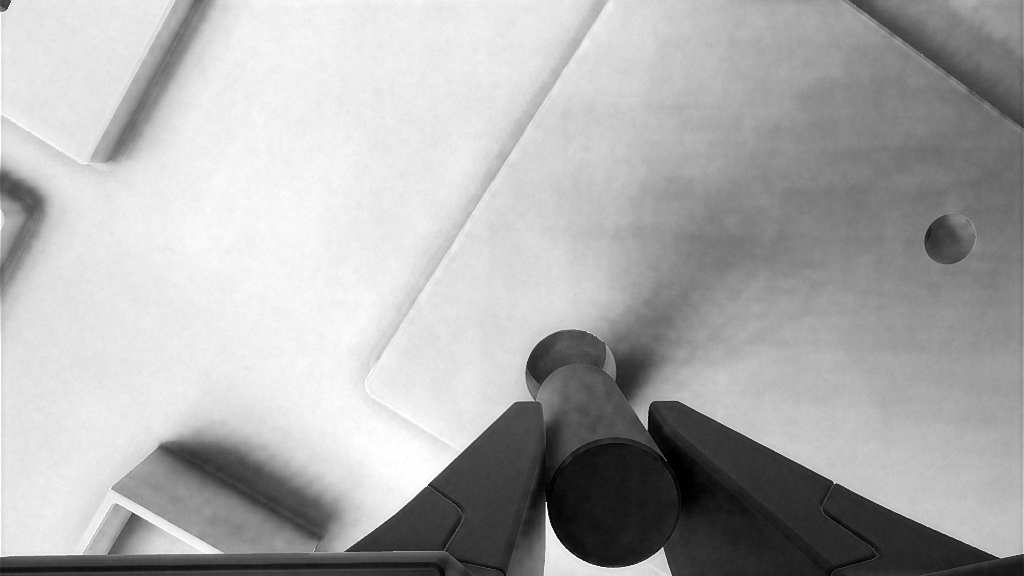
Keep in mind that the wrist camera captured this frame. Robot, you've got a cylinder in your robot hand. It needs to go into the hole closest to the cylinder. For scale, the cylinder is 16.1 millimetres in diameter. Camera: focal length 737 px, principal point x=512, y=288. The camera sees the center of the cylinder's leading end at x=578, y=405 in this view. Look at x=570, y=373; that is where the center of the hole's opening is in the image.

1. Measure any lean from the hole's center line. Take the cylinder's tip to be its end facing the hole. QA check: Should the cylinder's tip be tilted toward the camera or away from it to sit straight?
The tip should be tilted 5.9° toward the camera.
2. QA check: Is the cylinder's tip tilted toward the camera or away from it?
The tip is tilted 5.9° away from the camera.
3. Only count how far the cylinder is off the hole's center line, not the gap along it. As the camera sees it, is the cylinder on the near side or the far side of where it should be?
the far side
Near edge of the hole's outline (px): x=559, y=331
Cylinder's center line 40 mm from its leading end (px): x=605, y=478
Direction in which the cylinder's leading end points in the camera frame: [0.00, -0.08, 1.00]
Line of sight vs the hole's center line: 17.9°
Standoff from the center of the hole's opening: 2.0 mm
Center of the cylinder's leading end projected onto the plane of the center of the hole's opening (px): x=577, y=402
